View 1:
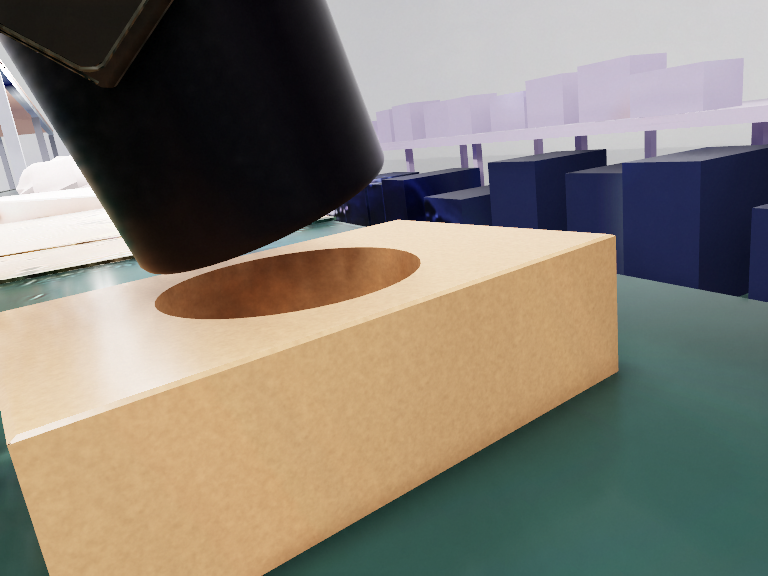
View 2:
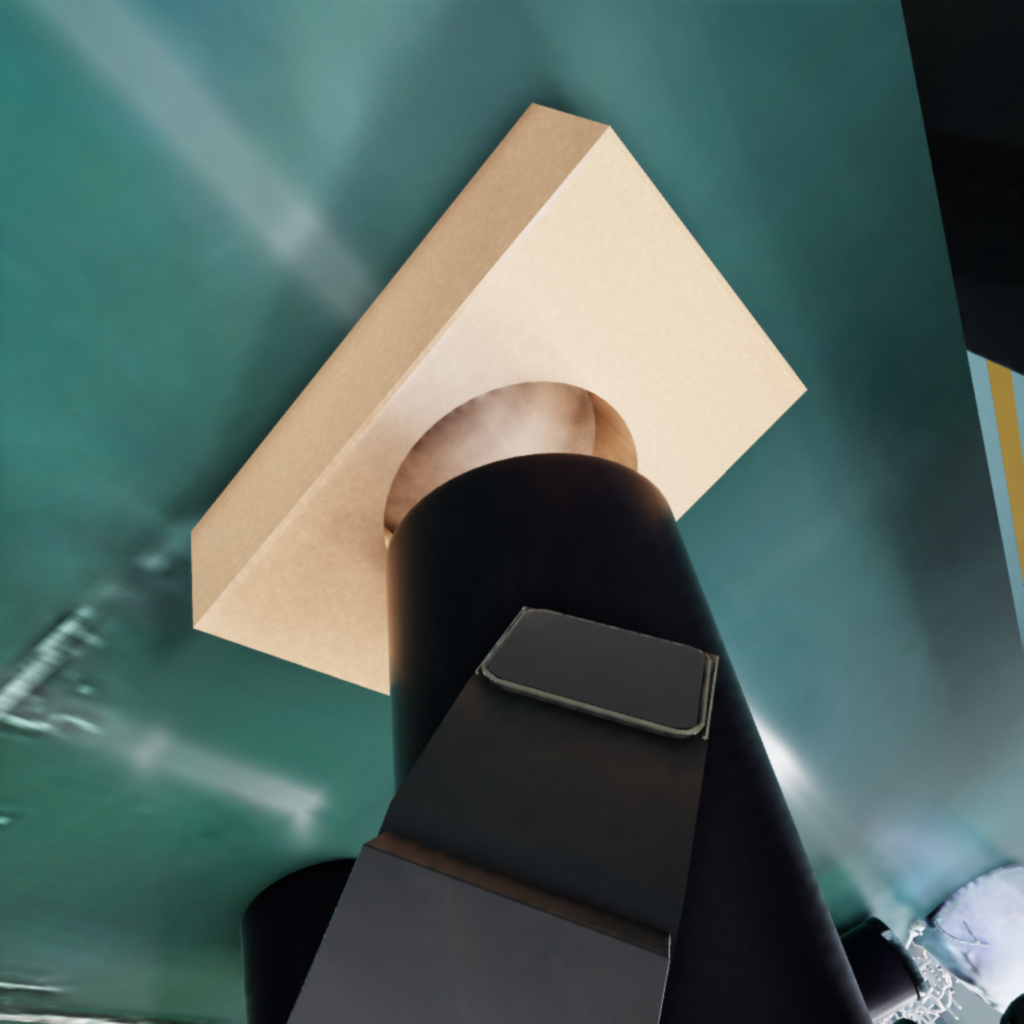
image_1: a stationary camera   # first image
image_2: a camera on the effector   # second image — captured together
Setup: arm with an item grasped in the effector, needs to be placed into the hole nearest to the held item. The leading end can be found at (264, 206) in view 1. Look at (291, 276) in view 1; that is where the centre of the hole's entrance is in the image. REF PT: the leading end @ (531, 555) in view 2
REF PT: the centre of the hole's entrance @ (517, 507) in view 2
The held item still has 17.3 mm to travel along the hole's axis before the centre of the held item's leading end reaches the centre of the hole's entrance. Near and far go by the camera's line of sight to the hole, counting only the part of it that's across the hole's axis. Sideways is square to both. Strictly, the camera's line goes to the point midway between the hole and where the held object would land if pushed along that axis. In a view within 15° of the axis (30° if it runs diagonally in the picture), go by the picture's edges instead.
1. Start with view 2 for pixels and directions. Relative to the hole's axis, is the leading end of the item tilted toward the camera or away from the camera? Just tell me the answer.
Toward
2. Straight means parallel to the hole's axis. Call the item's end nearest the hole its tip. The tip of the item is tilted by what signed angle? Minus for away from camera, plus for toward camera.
+7°
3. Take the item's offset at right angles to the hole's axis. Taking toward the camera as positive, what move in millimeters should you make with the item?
-1.6 mm
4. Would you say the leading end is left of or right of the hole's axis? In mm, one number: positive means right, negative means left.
-3.3
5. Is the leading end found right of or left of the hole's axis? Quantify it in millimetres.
Left, 3.3 mm
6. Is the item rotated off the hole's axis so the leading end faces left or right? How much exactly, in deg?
Right, 16°
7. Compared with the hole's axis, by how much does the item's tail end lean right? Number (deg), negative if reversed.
-16
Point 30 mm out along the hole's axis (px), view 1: (269, 149)
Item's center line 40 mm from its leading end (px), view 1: (178, 31)
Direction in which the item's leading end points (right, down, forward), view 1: [0.35, 0.84, 0.42]
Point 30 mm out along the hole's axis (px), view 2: (572, 588)
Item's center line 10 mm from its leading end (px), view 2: (539, 594)
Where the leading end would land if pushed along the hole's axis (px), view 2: (502, 510)
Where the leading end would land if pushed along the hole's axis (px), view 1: (276, 277)
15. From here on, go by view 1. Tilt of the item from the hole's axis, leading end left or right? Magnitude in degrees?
Right, 16°
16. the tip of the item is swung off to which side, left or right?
right
